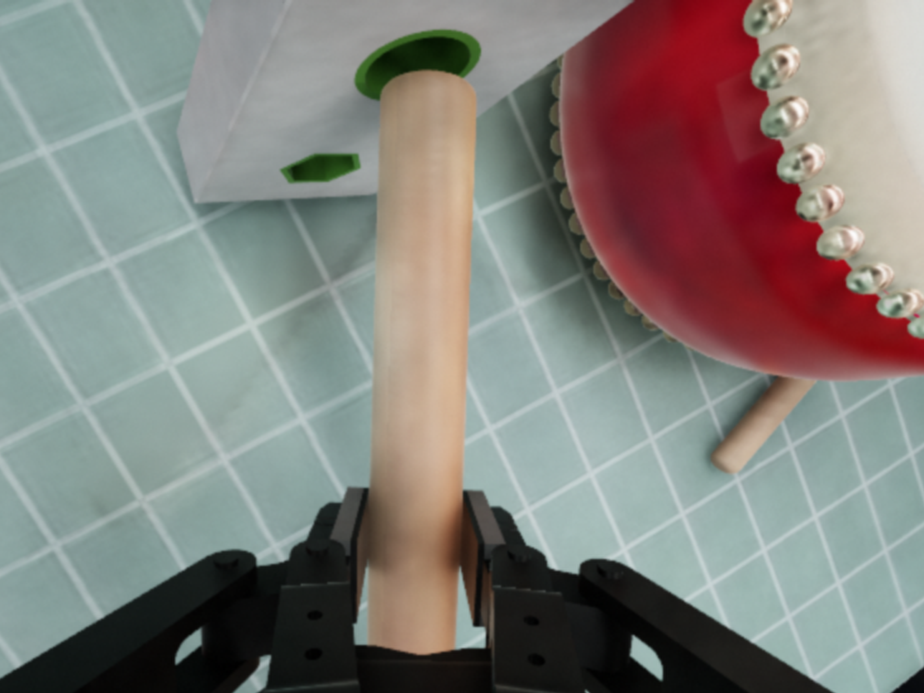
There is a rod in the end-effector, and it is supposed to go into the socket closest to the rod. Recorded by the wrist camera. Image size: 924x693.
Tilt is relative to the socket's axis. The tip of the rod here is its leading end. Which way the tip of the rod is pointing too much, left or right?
It points too much to the right.

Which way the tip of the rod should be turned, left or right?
It should be turned to the left.

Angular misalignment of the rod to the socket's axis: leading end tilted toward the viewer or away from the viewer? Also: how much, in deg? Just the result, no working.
1° toward

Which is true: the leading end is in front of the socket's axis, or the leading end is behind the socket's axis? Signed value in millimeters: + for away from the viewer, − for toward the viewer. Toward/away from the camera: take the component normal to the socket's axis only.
1.8
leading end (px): (428, 87)
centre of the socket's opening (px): (417, 69)
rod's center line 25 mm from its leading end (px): (425, 190)
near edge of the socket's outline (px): (411, 40)
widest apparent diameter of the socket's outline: 109 px
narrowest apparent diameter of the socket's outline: 53 px
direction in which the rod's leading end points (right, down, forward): [0.03, -0.98, -0.18]
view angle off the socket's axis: 65°
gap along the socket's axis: 4.1 mm
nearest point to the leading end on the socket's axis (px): (420, 86)
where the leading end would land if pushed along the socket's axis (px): (425, 70)
